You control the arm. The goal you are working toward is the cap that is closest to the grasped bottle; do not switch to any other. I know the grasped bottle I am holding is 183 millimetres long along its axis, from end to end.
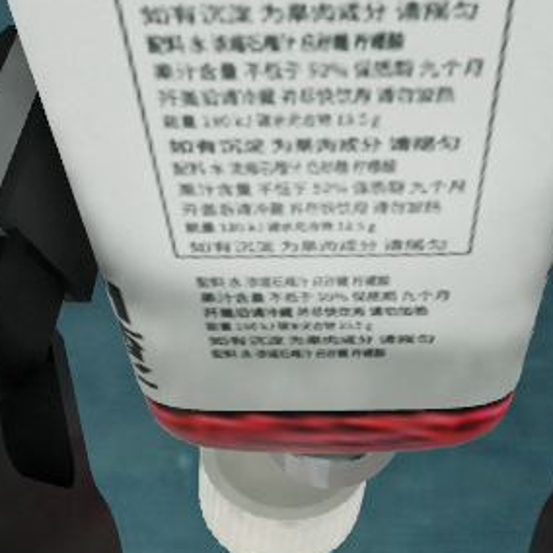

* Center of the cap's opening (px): [286, 442]
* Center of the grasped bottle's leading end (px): [332, 416]
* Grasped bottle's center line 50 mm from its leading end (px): [328, 257]
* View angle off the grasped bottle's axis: 32.2°
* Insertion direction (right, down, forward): [-0.12, 0.92, 0.38]
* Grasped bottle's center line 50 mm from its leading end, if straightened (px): [363, 226]
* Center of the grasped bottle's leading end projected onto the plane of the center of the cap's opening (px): [327, 445]
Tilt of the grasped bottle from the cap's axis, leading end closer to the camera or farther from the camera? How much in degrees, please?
Farther, 13.3°
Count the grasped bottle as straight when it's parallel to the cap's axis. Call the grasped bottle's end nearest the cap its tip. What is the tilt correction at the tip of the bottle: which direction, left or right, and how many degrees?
Left, 6.8°
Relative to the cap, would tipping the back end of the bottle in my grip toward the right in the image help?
Yes
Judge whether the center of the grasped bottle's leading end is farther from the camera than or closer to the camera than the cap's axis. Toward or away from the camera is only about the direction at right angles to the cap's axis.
Farther
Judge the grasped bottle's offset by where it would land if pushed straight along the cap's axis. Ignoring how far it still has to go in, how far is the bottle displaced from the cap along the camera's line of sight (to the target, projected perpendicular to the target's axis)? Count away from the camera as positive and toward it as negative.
+0.9 mm
